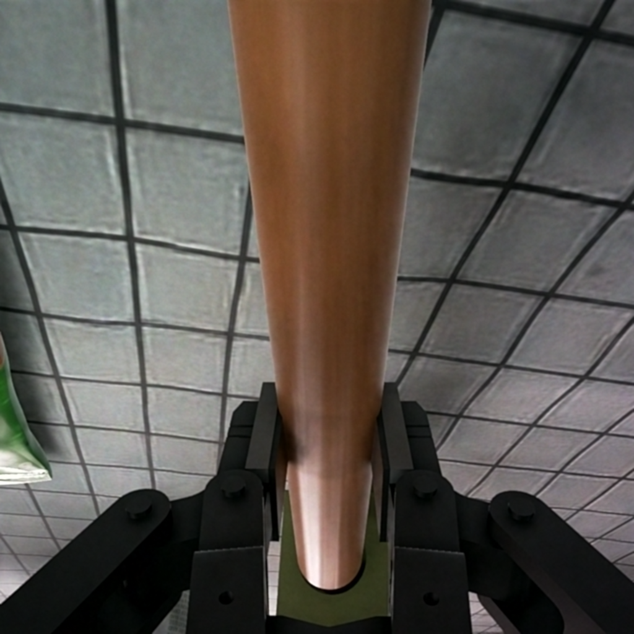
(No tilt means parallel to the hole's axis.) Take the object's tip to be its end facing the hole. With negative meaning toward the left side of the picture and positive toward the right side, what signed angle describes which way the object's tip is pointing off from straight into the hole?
-7°

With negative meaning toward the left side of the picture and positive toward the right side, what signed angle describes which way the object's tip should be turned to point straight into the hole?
+7°

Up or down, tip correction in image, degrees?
Up 13°

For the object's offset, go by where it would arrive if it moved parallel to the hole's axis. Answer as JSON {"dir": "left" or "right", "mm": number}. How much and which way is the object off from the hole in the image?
{"dir": "right", "mm": 1.2}

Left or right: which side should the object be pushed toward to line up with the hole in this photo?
left

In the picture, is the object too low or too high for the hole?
It's too low in the picture.

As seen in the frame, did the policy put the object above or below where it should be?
Below
